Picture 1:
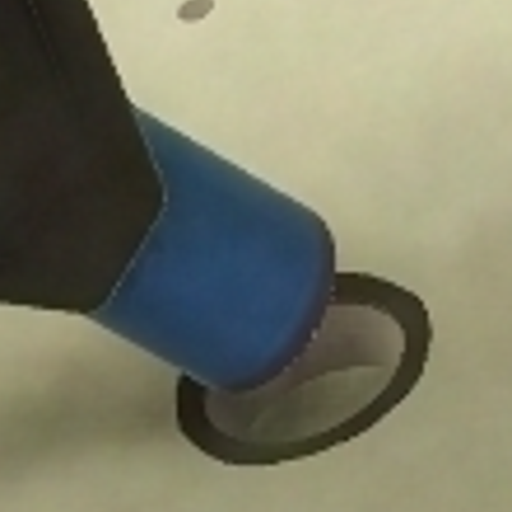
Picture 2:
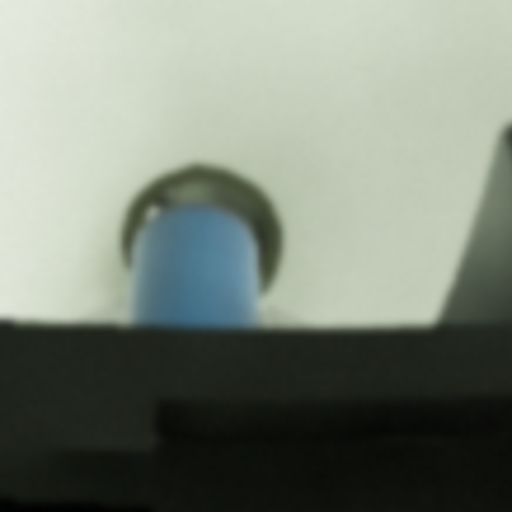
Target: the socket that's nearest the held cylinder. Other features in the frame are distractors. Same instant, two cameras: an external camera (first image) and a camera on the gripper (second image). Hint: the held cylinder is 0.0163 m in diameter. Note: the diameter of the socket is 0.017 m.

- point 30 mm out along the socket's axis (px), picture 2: (176, 264)
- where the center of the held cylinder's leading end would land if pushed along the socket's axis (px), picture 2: (201, 247)
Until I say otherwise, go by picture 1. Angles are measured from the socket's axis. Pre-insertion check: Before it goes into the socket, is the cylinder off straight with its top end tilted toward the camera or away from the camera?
Its top end is tilted 7° toward the camera.
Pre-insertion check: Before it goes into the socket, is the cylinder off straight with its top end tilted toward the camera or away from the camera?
Its top end is tilted 7° toward the camera.
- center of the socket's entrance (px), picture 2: (203, 243)
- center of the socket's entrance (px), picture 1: (303, 369)
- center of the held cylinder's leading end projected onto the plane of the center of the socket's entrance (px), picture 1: (296, 370)
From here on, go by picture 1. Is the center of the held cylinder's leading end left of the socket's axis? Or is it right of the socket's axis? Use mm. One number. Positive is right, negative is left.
-1
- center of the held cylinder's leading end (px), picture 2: (195, 252)
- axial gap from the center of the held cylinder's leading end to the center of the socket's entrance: 8 mm
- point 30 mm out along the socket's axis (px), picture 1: (177, 88)
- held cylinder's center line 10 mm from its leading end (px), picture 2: (194, 294)
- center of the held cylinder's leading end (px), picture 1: (265, 300)
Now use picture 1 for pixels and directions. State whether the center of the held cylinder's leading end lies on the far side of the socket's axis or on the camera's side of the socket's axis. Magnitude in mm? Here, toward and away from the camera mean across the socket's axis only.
0 mm
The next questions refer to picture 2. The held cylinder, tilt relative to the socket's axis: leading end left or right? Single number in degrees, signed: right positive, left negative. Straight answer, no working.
-5
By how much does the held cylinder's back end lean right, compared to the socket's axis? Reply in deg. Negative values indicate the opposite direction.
+5
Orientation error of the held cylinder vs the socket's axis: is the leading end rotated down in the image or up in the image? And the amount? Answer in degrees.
28 degrees up
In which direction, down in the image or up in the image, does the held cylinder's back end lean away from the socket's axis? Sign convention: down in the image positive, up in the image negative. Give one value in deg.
+28
